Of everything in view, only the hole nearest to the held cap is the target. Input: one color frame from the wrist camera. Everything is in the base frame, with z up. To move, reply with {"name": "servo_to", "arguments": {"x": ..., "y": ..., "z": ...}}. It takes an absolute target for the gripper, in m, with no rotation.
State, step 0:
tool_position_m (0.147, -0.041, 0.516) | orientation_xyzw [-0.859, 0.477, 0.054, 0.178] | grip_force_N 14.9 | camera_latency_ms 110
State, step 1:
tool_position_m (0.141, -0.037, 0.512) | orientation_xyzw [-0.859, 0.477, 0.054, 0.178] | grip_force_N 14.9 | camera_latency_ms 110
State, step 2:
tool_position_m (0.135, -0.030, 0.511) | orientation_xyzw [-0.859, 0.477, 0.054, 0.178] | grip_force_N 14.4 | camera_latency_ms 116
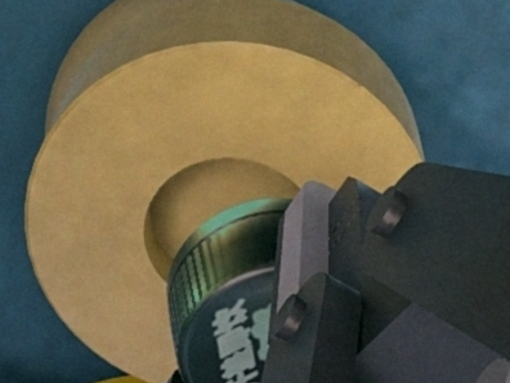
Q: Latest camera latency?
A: 116 ms
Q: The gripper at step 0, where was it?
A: (0.147, -0.041, 0.516)
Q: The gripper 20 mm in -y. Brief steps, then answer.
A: Now at (0.135, -0.030, 0.511)
Move by (0.000, -0.020, 0.000)
x: 0.135 + 0.000 = 0.135
y: -0.030 - 0.020 = -0.050
z: 0.511 + 0.000 = 0.511
Answer: {"name": "servo_to", "arguments": {"x": 0.135, "y": -0.050, "z": 0.511}}
